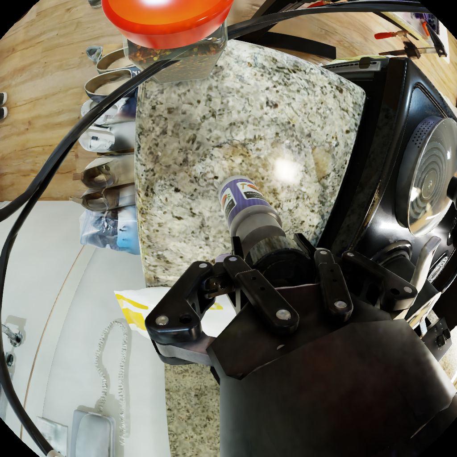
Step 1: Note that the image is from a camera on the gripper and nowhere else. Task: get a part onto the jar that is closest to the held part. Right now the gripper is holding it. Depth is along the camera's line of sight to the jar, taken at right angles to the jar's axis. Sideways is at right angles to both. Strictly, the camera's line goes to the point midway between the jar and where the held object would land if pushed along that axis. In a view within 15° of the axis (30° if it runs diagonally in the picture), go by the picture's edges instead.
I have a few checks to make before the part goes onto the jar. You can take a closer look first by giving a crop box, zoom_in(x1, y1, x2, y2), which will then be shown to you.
zoom_in(200, 200, 330, 330)
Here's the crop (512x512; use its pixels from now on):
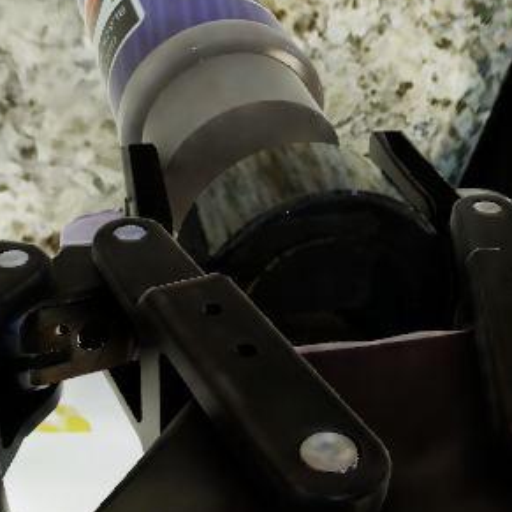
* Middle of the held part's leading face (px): (295, 257)
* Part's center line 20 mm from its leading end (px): (324, 316)
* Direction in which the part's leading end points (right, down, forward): [-0.04, -0.31, 0.95]
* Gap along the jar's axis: 23 mm
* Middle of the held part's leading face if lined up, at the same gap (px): (292, 258)
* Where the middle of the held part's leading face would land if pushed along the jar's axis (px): (256, 180)

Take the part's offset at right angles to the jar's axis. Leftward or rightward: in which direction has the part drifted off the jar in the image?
Rightward

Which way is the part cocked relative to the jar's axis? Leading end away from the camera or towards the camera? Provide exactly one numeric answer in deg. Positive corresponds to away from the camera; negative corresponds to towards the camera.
17

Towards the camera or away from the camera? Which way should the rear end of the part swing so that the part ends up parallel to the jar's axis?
Away
